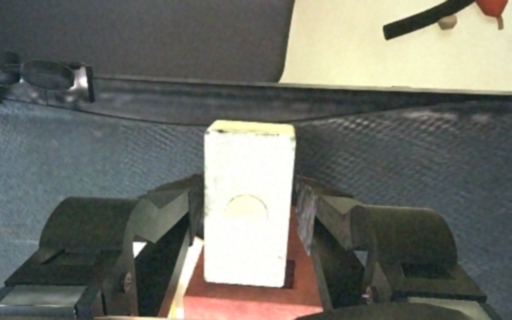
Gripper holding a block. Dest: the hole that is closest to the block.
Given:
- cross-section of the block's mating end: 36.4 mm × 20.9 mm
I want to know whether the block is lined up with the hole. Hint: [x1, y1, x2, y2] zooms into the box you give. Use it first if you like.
[90, 50, 360, 320]
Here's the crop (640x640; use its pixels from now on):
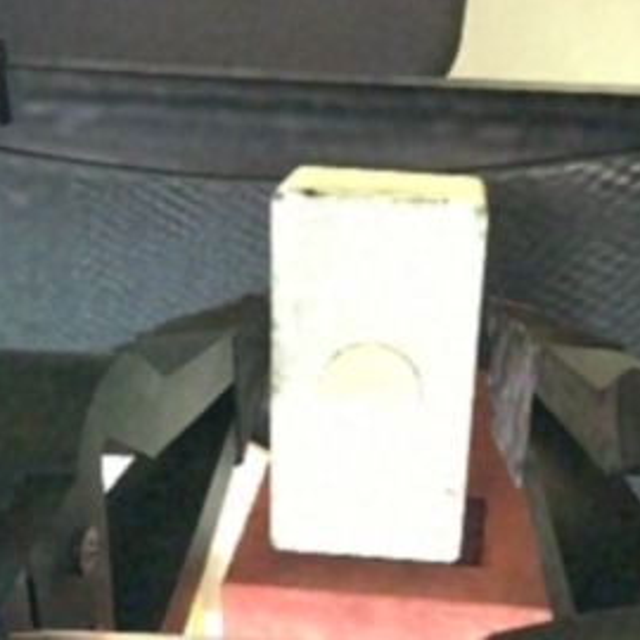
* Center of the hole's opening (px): (397, 524)
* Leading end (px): (369, 524)
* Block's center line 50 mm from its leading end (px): (375, 290)
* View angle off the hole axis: 53 degrees
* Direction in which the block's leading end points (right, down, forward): [-0.03, 0.95, 0.30]
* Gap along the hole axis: 3.4 mm
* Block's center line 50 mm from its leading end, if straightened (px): (377, 293)
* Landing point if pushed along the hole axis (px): (369, 538)
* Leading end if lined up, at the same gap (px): (398, 510)
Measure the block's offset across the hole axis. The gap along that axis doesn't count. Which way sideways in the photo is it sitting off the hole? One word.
left
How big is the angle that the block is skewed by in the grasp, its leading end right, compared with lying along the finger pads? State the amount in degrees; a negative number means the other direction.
0
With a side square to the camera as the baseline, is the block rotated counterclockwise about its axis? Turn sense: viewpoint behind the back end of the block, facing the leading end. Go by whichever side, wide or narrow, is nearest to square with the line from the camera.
No
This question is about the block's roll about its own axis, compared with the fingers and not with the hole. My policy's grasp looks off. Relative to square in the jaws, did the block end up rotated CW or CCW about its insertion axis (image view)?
CW
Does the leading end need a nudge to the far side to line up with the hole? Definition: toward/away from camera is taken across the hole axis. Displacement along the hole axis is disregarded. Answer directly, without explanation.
Yes
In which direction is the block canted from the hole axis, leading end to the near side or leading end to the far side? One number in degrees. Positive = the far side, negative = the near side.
-2
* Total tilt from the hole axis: 2 degrees
